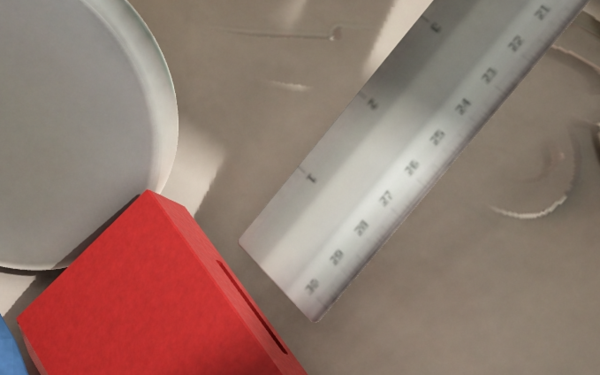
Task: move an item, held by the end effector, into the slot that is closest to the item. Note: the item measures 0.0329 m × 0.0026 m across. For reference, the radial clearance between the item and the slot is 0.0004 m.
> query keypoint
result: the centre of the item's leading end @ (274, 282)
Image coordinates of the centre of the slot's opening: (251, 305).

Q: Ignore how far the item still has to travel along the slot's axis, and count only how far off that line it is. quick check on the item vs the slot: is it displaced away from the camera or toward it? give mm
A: away from the camera, 2.1 mm

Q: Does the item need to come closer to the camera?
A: Yes.

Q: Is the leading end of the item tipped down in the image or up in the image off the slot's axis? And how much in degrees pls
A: down, 7 degrees

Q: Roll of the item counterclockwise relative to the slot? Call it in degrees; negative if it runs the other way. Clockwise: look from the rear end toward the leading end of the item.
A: 2

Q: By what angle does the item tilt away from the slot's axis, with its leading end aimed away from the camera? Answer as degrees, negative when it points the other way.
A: 1
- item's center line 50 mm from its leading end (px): (395, 137)
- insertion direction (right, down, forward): [-0.71, 0.69, 0.14]
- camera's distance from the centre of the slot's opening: 27.9 cm
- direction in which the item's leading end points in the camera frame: [-0.63, 0.77, 0.15]
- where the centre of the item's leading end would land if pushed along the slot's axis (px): (252, 304)
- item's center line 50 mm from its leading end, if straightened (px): (412, 152)
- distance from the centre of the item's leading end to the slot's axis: 2.1 mm
